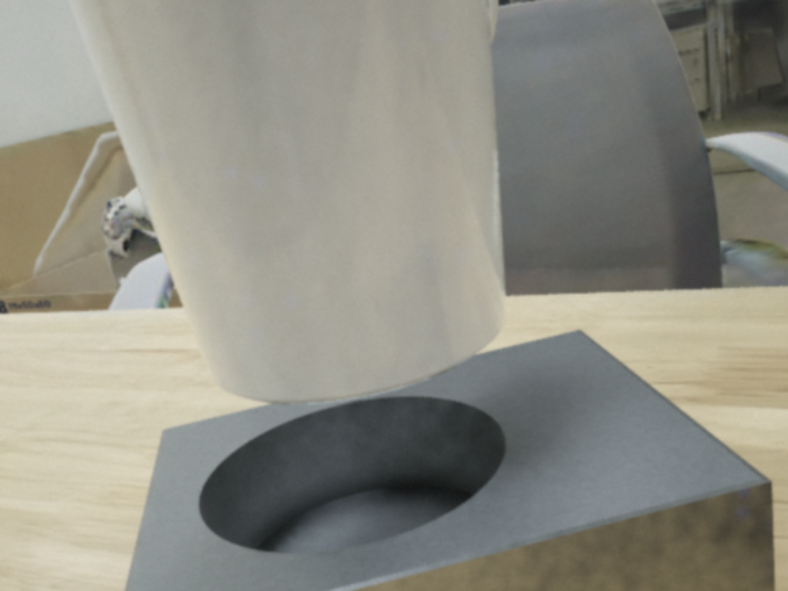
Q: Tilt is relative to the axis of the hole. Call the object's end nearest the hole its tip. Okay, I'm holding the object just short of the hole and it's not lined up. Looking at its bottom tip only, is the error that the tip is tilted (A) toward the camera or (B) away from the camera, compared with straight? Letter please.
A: B

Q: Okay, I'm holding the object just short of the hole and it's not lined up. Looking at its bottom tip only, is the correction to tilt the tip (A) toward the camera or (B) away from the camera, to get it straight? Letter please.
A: A

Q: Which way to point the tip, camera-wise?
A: Toward the camera.

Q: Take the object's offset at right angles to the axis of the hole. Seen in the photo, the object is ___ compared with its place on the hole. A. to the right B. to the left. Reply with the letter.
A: A

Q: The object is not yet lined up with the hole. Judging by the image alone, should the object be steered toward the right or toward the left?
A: Toward the left

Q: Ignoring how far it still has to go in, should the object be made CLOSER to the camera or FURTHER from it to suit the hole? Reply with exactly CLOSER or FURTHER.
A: CLOSER

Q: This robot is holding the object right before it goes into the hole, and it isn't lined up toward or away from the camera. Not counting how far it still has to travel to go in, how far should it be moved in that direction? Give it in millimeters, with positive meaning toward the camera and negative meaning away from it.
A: +3.9 mm

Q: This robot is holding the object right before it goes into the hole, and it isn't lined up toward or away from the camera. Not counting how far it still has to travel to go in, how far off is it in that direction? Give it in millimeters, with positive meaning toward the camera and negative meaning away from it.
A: -3.9 mm
